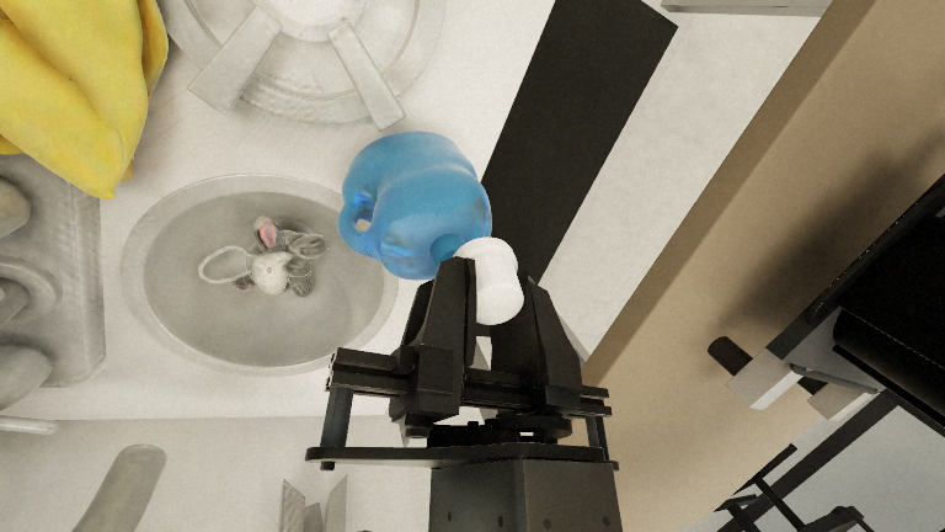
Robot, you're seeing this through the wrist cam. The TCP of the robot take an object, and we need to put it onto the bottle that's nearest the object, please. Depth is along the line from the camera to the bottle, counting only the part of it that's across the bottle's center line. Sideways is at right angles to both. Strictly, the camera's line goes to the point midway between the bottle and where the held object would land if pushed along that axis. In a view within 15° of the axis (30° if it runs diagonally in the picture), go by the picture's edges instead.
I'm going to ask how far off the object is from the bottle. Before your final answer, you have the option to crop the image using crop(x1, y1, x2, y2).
crop(380, 180, 530, 330)
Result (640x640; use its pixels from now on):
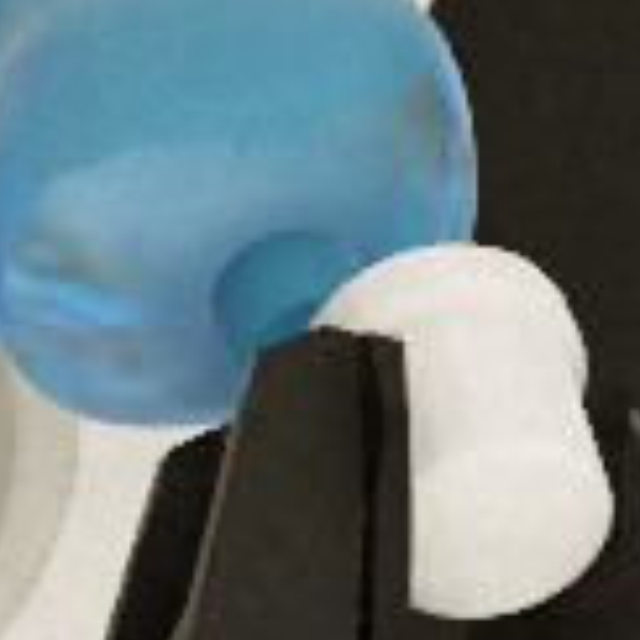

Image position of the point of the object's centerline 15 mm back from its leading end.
(472, 467)

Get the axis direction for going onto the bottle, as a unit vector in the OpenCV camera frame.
[-0.31, -0.54, 0.78]

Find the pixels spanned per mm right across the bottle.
11.0

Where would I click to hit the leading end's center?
(434, 355)

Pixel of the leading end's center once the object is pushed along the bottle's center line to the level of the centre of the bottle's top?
(426, 342)

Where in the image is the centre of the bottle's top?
(323, 367)

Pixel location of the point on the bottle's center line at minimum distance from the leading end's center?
(330, 381)

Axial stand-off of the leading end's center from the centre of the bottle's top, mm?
2.3 mm

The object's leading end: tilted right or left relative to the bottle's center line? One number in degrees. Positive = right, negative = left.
9

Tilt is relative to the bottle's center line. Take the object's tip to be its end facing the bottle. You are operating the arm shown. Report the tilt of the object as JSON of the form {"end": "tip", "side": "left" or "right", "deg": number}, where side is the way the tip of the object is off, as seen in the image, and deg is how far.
{"end": "tip", "side": "right", "deg": 9}

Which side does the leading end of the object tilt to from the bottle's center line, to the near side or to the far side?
Near side

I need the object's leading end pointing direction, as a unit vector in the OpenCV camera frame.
[-0.19, -0.63, 0.75]
